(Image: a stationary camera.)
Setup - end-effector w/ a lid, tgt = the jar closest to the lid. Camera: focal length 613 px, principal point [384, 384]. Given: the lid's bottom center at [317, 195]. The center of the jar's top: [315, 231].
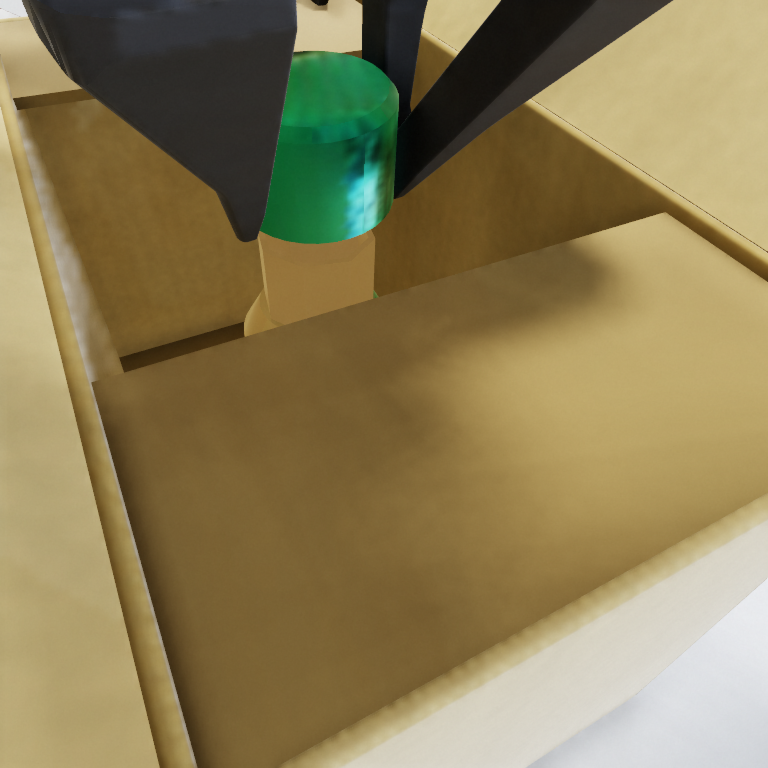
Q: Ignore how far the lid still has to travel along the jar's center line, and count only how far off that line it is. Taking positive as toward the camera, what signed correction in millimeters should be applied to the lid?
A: -2.5 mm

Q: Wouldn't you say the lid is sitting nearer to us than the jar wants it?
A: Yes

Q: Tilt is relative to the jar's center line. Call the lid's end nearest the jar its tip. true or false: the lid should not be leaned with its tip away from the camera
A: true

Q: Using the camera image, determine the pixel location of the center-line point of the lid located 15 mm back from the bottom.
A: [311, 127]

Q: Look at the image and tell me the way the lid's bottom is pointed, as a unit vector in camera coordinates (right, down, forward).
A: [-0.02, 0.61, 0.79]

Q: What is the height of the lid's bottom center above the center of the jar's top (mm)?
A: 10.4 mm

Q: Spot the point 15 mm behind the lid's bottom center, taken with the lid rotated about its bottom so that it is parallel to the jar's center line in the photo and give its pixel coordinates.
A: [314, 124]
